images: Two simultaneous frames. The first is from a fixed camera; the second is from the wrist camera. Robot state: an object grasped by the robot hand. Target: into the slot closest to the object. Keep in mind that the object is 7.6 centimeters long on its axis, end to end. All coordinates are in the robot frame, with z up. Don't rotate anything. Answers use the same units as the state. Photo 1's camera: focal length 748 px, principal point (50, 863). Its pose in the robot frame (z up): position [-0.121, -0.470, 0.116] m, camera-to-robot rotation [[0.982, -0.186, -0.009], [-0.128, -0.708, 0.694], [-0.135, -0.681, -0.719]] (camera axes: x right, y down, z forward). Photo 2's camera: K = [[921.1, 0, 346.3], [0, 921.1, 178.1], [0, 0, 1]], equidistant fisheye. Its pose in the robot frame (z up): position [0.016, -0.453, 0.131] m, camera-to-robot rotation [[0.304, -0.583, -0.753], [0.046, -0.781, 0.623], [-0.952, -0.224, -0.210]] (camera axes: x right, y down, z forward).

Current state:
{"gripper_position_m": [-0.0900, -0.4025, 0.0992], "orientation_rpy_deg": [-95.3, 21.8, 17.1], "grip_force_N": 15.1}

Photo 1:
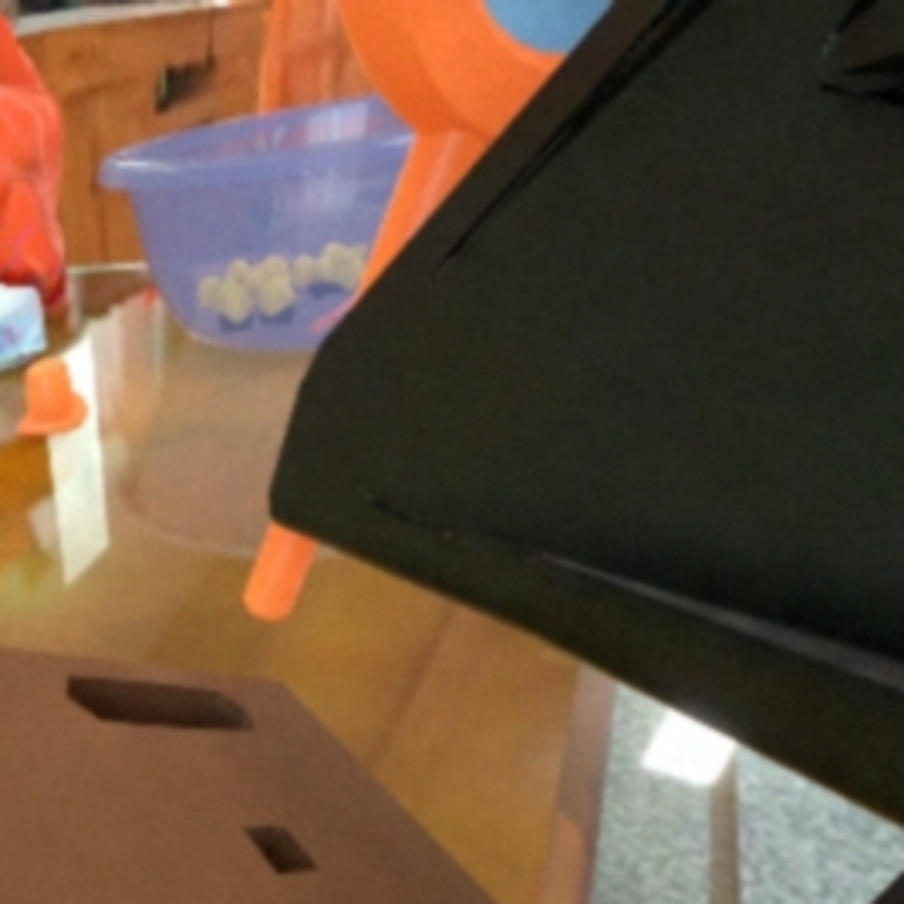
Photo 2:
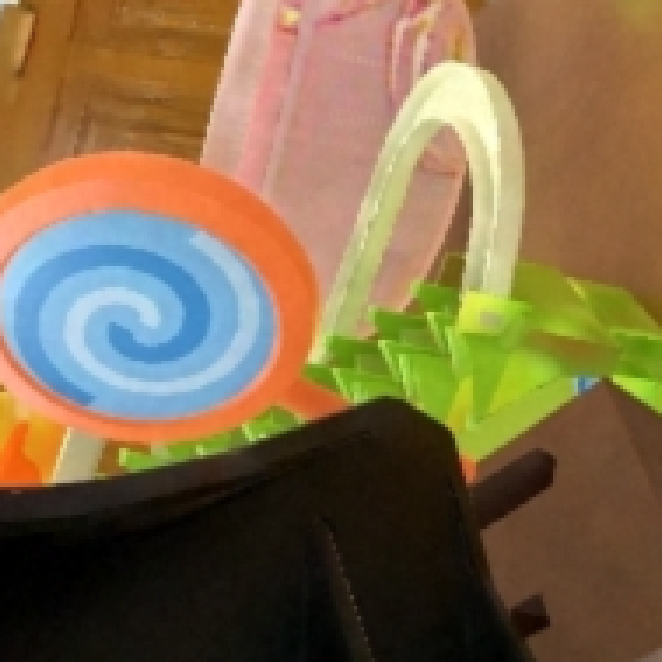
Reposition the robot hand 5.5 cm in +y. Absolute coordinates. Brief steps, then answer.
Now at [-0.0900, -0.4025, 0.0992]
Move by [0.0000, 0.0550, 0.0000]
x: -0.0900 + 0.0000 = -0.0900
y: -0.4025 + 0.0550 = -0.3475
z: 0.0992 + 0.0000 = 0.0992
=> [-0.0900, -0.3475, 0.0992]
